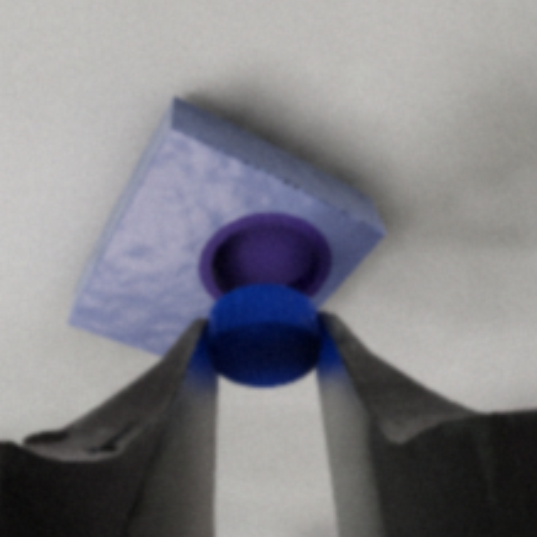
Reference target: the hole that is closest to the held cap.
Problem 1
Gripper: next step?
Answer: Swing the held cap's back end 4° right and 4° towards the camera, pivoting on its leading end. Move the held cap 3 mm right. Then push it straight in.

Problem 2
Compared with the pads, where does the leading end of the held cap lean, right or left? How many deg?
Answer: 0°

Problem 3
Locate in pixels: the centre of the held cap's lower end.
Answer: (263, 322)

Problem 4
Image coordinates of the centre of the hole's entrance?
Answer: (265, 267)

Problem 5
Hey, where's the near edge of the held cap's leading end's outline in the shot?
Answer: (257, 283)

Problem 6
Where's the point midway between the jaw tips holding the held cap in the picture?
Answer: (262, 314)

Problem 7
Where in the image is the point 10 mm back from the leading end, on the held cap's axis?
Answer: (264, 351)

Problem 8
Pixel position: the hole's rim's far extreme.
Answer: (270, 306)

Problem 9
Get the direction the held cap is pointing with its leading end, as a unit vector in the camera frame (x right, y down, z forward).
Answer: [-0.04, -0.73, 0.68]

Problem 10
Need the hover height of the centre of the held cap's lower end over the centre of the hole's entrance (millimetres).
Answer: 23 mm

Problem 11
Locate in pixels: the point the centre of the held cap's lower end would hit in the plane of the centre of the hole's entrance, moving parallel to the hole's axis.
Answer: (256, 269)

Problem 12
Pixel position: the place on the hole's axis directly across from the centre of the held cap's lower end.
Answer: (273, 320)
